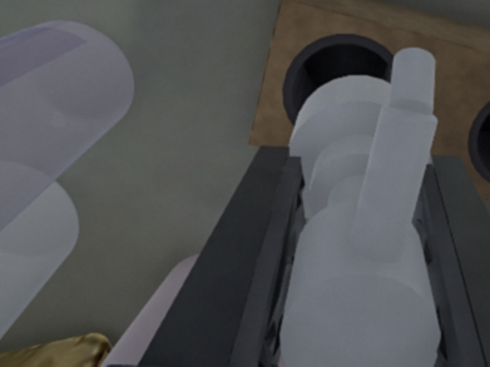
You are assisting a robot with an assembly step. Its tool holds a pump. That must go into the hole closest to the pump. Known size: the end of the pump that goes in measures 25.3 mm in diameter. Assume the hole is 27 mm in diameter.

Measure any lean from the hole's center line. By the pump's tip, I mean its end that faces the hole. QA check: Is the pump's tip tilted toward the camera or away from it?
The tip is tilted 6° away from the camera.

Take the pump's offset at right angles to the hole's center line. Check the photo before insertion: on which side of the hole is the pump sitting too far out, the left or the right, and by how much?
The right, 3 mm

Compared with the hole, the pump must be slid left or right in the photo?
Left

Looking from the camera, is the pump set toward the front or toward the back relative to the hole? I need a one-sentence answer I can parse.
It is set toward the front.

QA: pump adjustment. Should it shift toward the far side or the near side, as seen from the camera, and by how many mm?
Far side, 2 mm
